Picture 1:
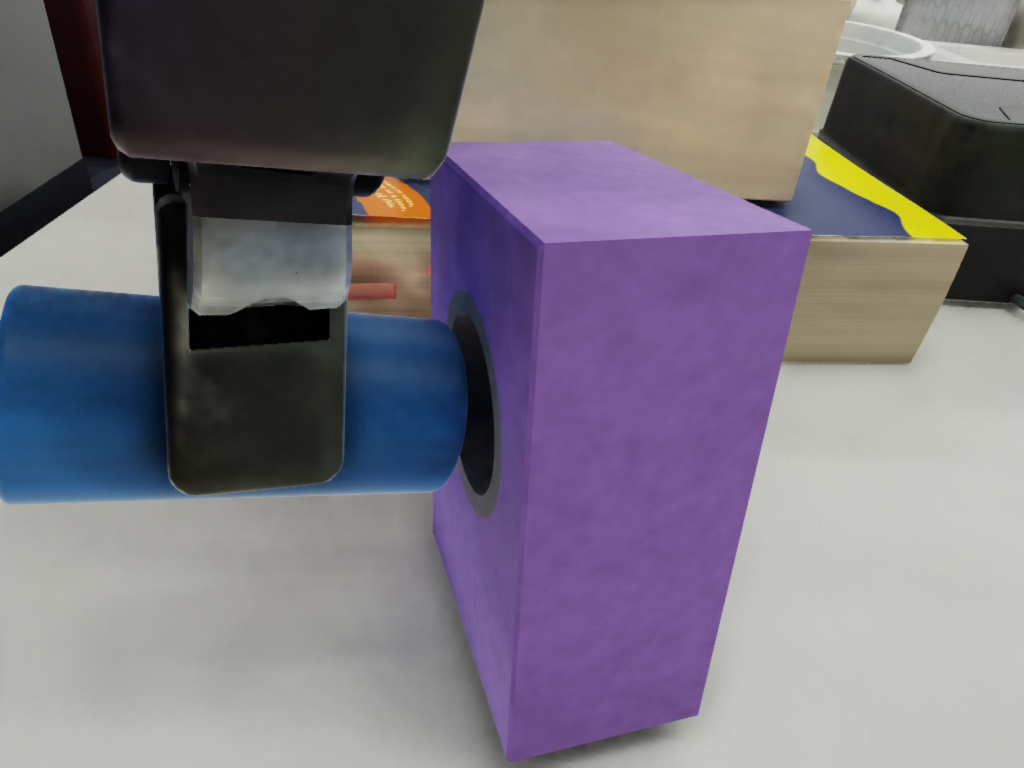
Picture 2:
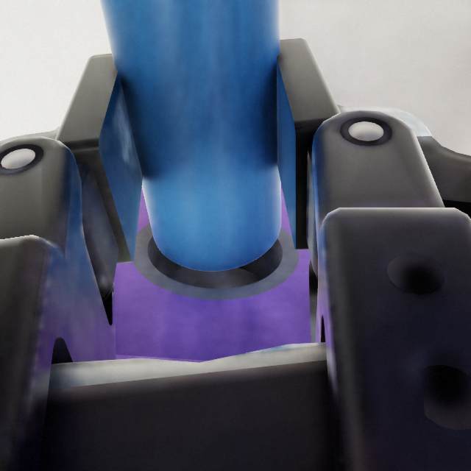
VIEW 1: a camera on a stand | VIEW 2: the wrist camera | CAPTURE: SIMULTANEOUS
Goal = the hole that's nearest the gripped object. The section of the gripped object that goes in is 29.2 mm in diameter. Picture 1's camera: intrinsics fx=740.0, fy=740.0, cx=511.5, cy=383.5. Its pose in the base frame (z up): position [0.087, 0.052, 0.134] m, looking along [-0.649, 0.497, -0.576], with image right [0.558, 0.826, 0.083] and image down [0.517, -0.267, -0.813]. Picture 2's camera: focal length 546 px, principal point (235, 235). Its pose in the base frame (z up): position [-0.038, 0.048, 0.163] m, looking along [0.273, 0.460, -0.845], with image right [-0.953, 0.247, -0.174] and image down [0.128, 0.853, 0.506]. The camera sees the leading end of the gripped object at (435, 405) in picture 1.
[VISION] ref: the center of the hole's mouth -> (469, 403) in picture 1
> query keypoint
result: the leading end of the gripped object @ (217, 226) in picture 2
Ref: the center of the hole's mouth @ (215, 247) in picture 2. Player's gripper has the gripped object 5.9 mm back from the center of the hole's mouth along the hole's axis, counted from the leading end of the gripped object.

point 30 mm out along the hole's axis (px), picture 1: (287, 423)
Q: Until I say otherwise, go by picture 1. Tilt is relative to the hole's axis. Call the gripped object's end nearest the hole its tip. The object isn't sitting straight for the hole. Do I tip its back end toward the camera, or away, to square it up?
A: Away
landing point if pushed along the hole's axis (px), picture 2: (216, 248)
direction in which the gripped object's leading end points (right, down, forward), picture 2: [0.06, 0.73, 0.68]
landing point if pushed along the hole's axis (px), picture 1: (469, 401)
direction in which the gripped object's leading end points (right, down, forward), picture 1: [0.89, 0.04, 0.46]
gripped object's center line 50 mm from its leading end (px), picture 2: (191, 3)
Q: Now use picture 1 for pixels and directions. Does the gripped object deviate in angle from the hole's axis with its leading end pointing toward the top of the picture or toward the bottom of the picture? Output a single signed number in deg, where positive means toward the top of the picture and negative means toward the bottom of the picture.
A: -7
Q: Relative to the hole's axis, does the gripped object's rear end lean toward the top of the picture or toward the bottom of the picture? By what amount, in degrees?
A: up, 7°
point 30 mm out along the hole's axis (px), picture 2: (220, 124)
